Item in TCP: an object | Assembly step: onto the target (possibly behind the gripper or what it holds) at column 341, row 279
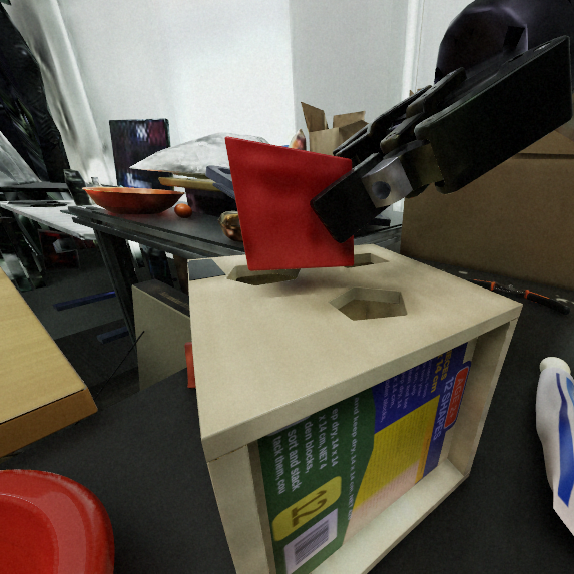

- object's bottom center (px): (296, 255)
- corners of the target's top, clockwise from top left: (185, 260), (374, 243), (526, 303), (198, 441)
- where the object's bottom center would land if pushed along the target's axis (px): (298, 281)
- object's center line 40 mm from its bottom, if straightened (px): (291, 172)
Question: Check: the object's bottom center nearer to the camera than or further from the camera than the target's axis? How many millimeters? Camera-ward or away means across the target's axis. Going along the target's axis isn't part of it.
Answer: nearer, 0.7 mm
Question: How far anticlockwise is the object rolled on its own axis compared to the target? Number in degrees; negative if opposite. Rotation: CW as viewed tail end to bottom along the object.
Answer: -7
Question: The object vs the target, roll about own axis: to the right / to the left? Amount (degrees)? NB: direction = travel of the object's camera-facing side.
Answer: left, 7 degrees
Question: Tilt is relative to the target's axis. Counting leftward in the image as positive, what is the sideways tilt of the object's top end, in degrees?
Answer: -3°
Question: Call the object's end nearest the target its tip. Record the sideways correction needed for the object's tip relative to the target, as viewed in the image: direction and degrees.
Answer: Right, 3°
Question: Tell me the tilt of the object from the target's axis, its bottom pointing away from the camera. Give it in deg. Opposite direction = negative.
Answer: 0
